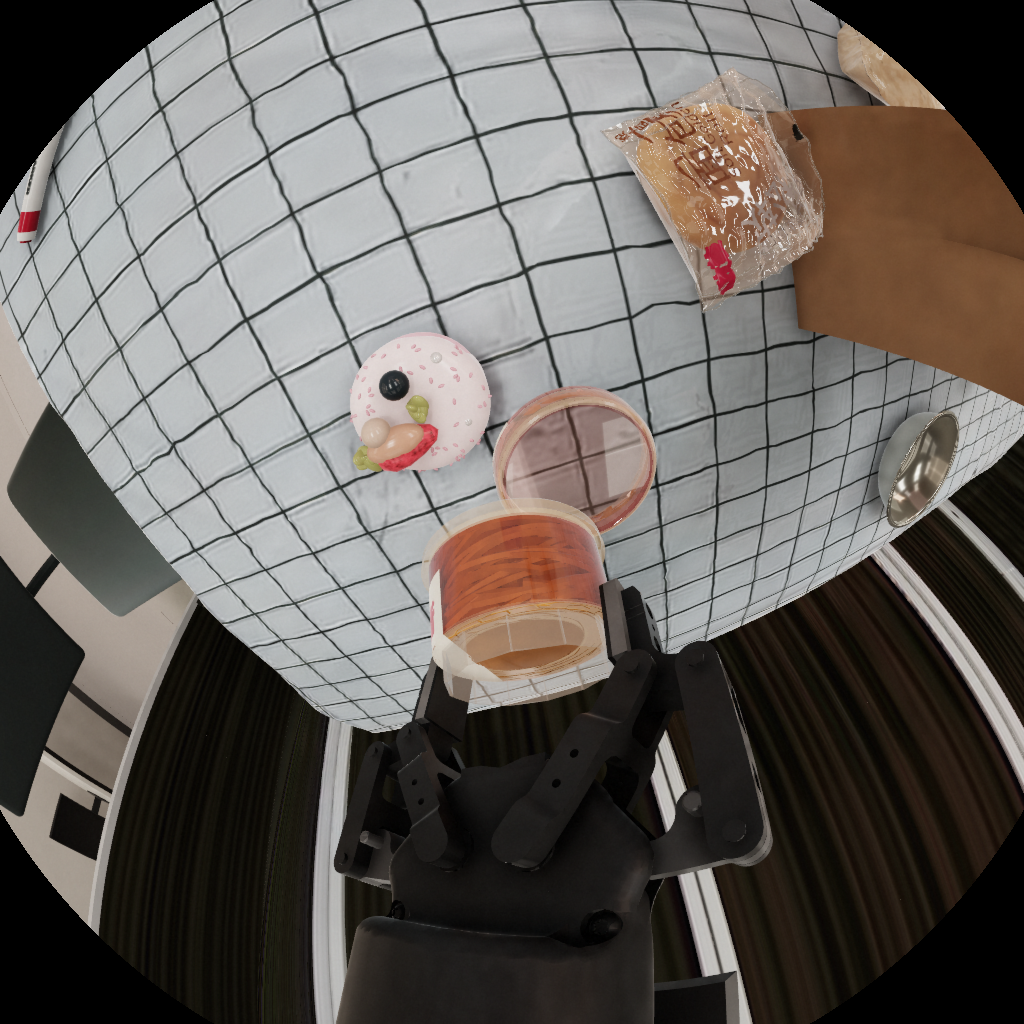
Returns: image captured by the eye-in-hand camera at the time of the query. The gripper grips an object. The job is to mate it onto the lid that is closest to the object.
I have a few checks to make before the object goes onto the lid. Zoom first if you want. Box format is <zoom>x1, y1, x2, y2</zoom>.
<zoom>320, 290, 750, 720</zoom>
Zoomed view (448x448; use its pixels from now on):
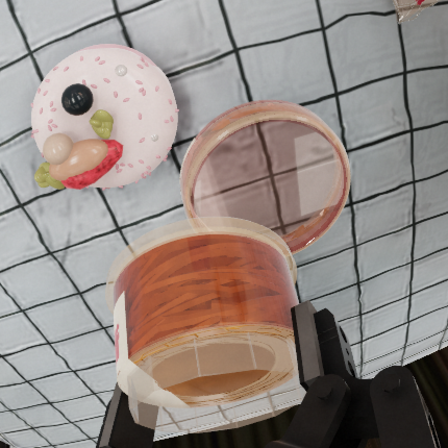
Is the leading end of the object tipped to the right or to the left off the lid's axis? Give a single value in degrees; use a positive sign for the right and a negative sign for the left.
+2
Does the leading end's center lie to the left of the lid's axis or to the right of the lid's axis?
left
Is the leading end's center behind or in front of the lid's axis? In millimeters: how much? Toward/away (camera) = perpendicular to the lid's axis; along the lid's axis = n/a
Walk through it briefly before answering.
Leading end at (200, 281), lid at (271, 195)
Gap along the axis ≈ 10.7 mm
Pushed straight on, it lands at (198, 265)
Its miss has a component of 45.0 px away from the viewer
Scale that way ≈ 1.8 px/mm
Offset = 45.0 / 1.8 = 25.0 mm
Final answer: 25.0 mm behind
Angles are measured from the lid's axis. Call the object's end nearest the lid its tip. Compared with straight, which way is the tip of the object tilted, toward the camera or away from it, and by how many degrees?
Toward the camera, 11°
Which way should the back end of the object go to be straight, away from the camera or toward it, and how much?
Toward the camera, 11 degrees.
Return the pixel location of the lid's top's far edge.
(286, 258)
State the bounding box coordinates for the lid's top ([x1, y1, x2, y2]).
[185, 114, 350, 263]
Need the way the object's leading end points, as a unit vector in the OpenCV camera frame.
[-0.13, -0.73, 0.67]
